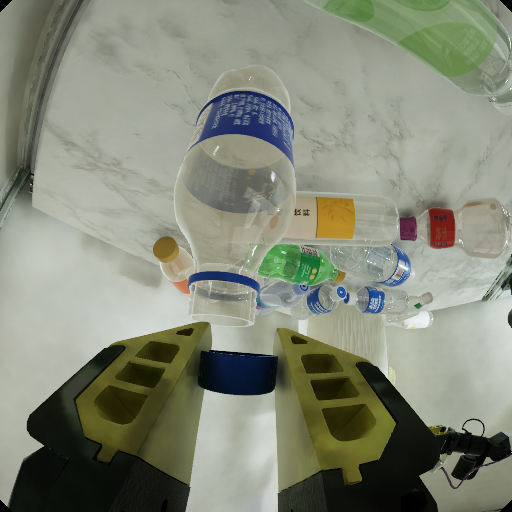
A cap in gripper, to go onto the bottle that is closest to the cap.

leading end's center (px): (237, 353)
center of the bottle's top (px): (220, 321)
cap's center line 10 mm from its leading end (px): (235, 380)
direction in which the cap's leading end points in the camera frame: [0.07, -0.93, 0.36]
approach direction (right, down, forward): [0.07, -0.90, 0.42]
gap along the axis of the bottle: 11.1 mm
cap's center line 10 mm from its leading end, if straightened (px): (235, 381)
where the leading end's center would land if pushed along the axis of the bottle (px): (240, 322)

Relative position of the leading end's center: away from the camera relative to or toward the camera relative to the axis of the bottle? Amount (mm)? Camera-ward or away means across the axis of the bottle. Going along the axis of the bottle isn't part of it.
Unclear from this view: probably between 10.0 mm toward and 0.0 mm. A closer look or another angle would help.

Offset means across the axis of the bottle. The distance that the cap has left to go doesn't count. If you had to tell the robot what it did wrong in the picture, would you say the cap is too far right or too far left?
I'd say it's too far right.

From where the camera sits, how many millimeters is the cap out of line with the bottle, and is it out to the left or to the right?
7.3 mm, to the right

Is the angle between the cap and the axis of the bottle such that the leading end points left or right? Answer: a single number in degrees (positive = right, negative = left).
-0.7

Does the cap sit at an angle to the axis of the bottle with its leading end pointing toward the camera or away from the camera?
toward

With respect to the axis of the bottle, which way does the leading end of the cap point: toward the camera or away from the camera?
toward
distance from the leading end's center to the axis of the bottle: 7.7 mm
